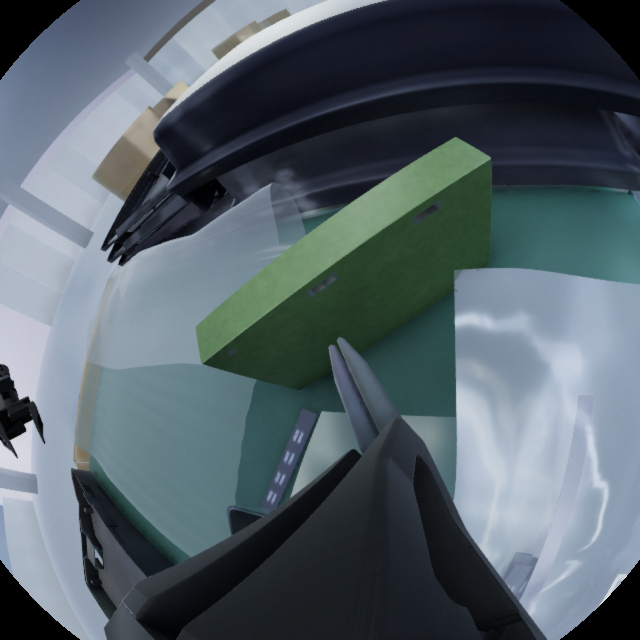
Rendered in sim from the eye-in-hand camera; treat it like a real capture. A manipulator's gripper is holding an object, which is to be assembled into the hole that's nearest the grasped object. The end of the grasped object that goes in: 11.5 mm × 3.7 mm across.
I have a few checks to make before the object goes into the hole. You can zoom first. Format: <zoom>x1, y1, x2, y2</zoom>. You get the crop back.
<zoom>210, 190, 460, 440</zoom>
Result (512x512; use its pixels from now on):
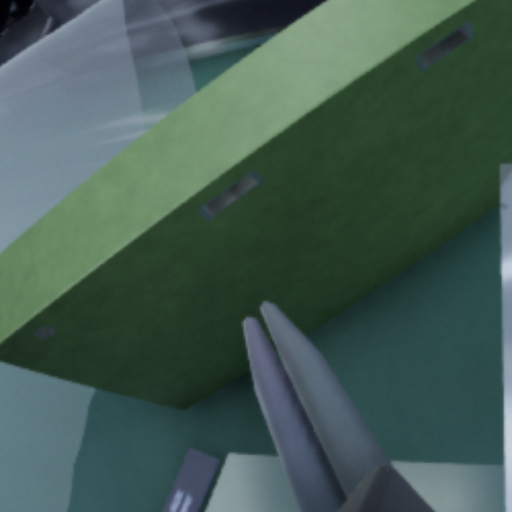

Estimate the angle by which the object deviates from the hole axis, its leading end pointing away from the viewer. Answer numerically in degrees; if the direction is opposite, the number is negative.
2.0

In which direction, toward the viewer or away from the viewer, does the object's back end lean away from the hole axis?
toward

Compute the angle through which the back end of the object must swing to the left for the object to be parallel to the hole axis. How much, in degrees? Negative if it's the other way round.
-0.3

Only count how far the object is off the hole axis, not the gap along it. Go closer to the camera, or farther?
Closer.

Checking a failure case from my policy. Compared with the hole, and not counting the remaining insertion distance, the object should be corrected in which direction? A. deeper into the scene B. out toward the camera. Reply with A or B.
B

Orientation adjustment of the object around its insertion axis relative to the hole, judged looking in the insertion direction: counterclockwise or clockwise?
clockwise

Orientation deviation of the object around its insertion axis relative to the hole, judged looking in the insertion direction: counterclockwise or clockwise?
counterclockwise
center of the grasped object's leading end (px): (255, 308)
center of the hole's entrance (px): (230, 195)
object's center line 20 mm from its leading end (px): (299, 397)
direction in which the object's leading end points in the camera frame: [-0.36, -0.75, 0.56]
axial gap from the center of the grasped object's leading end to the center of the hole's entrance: 24.7 mm
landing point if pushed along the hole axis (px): (208, 216)
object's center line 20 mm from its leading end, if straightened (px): (300, 398)
